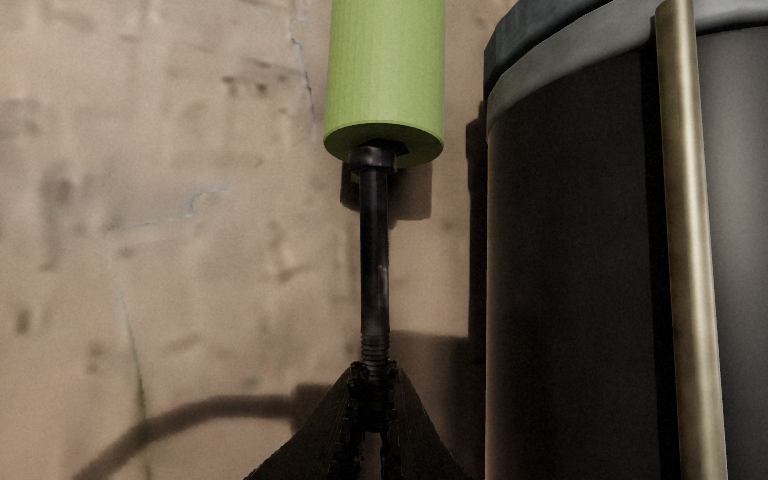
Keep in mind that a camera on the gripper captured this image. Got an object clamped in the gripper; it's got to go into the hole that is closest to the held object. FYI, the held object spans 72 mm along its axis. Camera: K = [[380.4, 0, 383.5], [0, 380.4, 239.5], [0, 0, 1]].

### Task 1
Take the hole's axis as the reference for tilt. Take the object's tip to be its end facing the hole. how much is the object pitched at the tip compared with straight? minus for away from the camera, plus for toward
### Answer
+5°
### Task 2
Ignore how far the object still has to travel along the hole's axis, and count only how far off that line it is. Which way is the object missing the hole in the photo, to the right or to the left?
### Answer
It's missing it to the left.
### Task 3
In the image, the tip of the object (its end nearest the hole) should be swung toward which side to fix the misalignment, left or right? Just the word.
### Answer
right
